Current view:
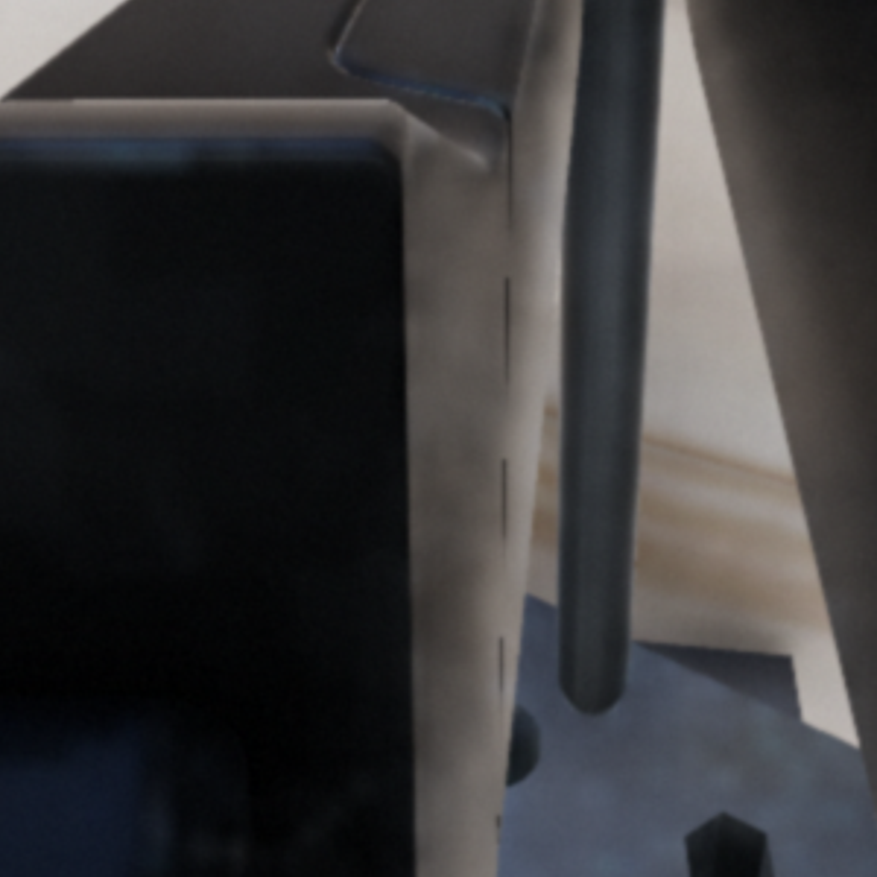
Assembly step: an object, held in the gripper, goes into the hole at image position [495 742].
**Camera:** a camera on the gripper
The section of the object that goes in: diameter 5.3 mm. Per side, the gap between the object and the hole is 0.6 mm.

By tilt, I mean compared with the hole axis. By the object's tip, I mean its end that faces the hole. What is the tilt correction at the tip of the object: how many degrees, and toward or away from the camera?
11.1° away from the camera

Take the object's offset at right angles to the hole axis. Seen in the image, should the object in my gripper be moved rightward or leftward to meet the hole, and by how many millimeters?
Leftward, 6.7 mm
